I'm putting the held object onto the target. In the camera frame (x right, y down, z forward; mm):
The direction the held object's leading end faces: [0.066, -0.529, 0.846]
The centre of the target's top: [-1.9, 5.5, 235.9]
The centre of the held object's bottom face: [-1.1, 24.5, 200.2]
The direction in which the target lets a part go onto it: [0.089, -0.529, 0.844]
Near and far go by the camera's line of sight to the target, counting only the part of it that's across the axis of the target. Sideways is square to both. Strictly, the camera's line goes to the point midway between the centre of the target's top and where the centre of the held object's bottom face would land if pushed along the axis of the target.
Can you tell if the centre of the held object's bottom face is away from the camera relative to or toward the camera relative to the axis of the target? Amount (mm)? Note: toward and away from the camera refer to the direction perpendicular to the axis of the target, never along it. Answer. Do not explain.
Toward, 3.4 mm
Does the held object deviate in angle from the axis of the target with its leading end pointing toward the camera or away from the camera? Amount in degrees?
0 degrees
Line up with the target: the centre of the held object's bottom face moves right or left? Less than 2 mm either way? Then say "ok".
Left
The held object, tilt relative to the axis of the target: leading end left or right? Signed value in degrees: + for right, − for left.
-1
